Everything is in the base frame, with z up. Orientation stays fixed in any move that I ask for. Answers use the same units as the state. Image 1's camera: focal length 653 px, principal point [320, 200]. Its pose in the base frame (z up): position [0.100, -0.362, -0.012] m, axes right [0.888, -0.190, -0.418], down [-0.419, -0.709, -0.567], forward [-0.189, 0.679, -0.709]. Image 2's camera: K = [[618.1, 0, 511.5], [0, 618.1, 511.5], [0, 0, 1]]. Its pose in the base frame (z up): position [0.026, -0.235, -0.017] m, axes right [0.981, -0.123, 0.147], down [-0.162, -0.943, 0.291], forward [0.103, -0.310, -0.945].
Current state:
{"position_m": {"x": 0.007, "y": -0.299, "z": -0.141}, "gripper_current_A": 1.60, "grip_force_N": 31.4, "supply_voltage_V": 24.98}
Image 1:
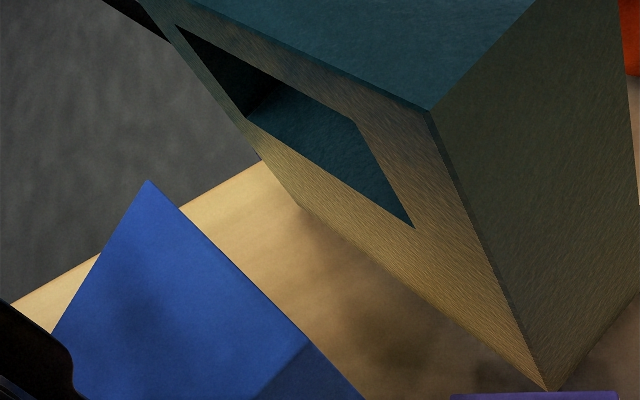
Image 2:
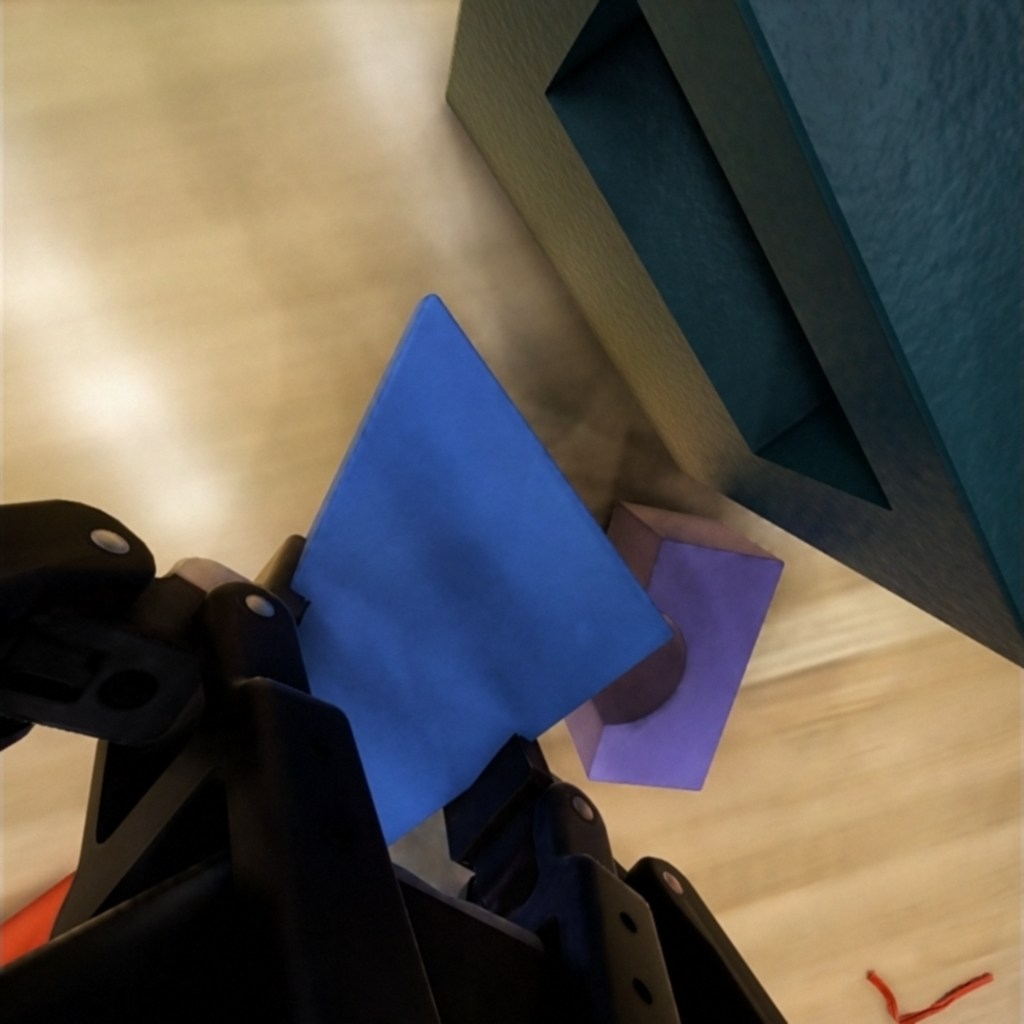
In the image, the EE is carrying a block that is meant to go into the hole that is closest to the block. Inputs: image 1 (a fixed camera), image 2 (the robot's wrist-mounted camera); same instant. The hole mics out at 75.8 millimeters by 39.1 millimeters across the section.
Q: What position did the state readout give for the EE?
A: {"x": 0.007, "y": -0.299, "z": -0.141}
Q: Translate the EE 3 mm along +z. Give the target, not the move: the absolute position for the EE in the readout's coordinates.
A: {"x": 0.007, "y": -0.299, "z": -0.138}
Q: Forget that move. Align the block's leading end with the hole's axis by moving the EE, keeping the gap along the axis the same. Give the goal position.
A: {"x": 0.001, "y": -0.288, "z": -0.121}
